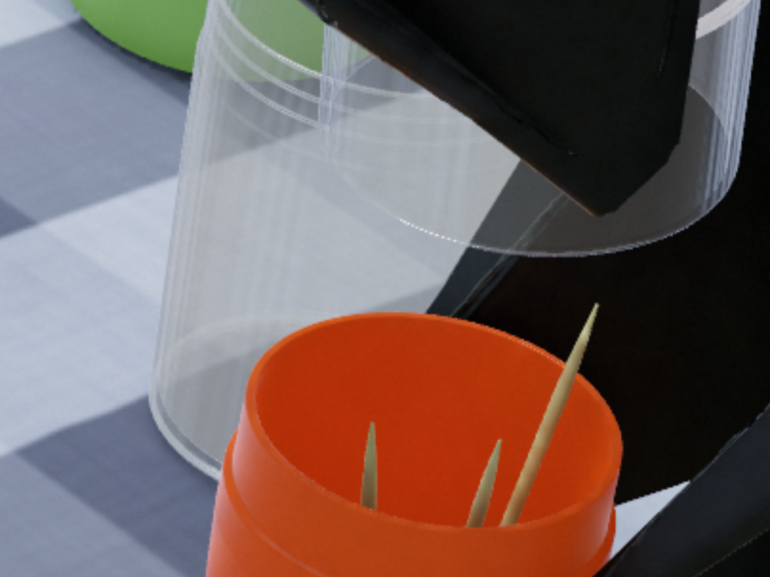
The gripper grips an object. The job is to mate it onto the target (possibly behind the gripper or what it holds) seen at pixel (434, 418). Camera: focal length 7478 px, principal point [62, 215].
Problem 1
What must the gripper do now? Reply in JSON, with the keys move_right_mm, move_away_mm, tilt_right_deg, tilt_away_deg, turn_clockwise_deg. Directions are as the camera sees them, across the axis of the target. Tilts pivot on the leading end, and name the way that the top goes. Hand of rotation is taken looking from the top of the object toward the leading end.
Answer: {"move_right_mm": -4.3, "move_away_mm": -2.8, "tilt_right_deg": 4, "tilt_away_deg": 2, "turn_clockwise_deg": 0}
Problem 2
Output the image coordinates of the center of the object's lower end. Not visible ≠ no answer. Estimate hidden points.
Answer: [528, 139]
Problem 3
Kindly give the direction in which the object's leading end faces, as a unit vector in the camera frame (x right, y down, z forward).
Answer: [-0.05, 0.83, 0.56]
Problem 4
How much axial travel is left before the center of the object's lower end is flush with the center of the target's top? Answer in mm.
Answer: 38.1 mm
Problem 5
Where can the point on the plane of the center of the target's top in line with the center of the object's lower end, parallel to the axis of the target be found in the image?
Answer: [473, 412]
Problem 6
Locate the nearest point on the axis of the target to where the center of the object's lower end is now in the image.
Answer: [488, 144]
